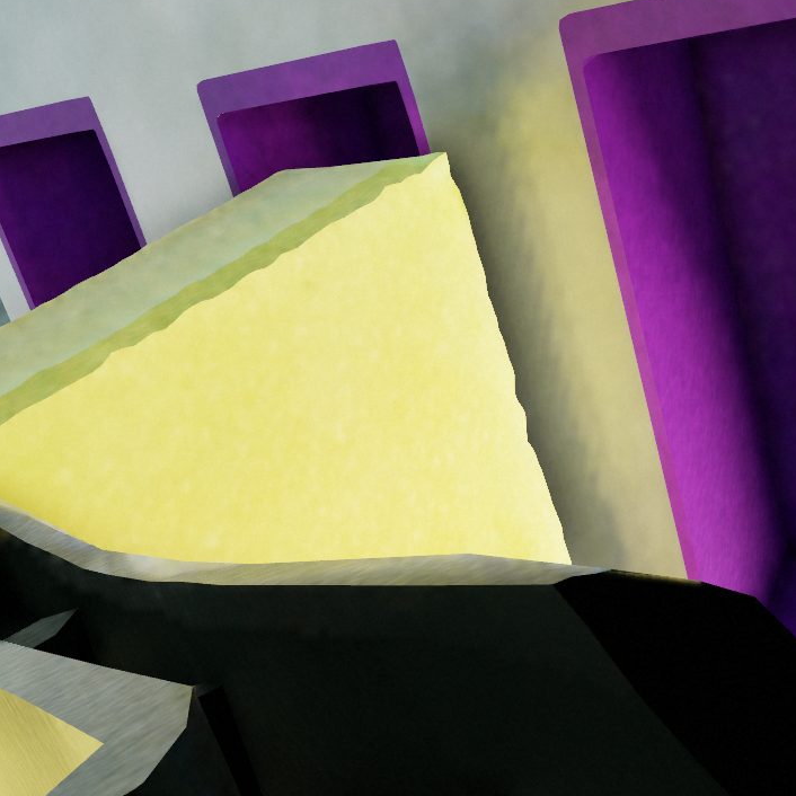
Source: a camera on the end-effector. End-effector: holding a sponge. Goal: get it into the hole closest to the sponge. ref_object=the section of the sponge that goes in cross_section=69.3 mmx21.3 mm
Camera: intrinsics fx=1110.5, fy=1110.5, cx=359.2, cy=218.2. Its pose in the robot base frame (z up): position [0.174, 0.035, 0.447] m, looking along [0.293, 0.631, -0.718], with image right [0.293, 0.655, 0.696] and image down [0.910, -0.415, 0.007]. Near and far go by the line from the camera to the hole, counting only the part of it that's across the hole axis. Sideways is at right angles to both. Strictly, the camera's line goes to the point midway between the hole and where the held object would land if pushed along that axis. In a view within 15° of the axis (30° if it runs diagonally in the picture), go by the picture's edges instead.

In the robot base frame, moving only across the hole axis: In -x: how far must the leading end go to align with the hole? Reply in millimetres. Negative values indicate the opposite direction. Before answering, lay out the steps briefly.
Move right ≈ -9.1 mm, along [0.73, 0.14, 0.67]
Move away from the camera ≈ 3.7 mm, along [0.68, -0.15, -0.72]
x: -9.1 × 0.73 + 3.7 × 0.68 = -4.1 mm
Answer: 4.1
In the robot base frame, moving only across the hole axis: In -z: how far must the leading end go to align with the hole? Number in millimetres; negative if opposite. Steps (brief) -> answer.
Move right ≈ -9.1 mm, along [0.73, 0.14, 0.67]
Move away from the camera ≈ 3.7 mm, along [0.68, -0.15, -0.72]
z: -9.1 × 0.67 + 3.7 × -0.72 = -8.8 mm
Answer: 8.8
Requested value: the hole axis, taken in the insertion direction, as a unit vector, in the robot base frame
[0.00, 0.98, -0.20]
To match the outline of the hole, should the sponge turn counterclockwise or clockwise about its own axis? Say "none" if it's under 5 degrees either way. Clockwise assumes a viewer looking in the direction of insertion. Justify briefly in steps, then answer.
Across its leading end, its midline runs from (366, 154) to (556, 740)
Matched to the hole, that would run from (372, 154) to (550, 737)
So it's rolled about 1° counterclockwise
Answer: none
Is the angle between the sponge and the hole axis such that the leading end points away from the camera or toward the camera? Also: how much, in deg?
Toward, 9 degrees
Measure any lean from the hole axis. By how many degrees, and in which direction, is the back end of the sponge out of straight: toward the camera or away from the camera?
9°, away from the camera
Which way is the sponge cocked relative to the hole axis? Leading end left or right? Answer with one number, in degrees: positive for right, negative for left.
8
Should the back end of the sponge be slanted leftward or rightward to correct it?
It should be slanted rightward.
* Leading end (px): (470, 474)
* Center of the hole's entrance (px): (401, 414)
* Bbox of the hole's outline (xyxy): [212, 80, 577, 695]
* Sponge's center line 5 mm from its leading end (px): (439, 503)
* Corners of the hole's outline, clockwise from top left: (212, 110), (402, 80), (577, 695), (400, 661)
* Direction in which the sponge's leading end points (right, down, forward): [0.65, -0.42, 0.63]
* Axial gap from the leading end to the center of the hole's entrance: 4.0 mm
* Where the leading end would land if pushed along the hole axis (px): (486, 451)
